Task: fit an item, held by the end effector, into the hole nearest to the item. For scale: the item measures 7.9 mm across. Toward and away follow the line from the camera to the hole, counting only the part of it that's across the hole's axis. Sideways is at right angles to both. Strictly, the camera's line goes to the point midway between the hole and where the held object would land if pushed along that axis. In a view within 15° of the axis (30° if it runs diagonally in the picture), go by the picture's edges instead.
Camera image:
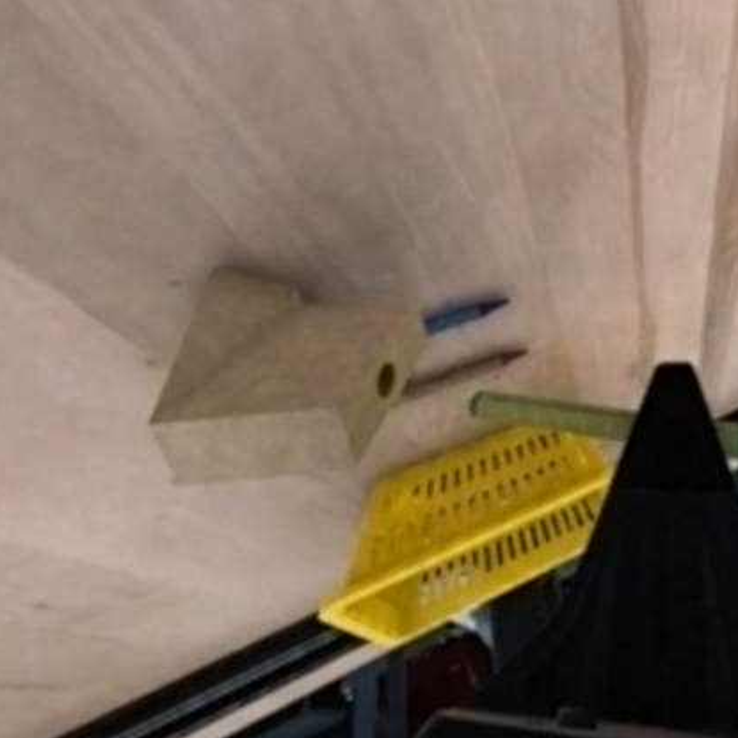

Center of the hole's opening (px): (386, 380)
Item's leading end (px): (476, 404)
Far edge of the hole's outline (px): (395, 379)
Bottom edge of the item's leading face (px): (473, 418)
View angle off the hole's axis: 64°
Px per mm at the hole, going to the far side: 1.6
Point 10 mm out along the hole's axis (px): (419, 377)
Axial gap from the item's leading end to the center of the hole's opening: 29 mm
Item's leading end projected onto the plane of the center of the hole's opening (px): (375, 413)
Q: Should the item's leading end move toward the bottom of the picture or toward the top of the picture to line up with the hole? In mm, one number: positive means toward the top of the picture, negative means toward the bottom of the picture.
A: 9
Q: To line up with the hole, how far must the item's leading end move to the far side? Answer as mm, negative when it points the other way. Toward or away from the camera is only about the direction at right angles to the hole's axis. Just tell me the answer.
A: 4
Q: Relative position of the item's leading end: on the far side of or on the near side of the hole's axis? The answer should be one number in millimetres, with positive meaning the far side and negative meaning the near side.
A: -4
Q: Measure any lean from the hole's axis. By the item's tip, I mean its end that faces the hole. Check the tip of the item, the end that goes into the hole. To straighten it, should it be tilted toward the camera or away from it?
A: Toward the camera
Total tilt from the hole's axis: 21°
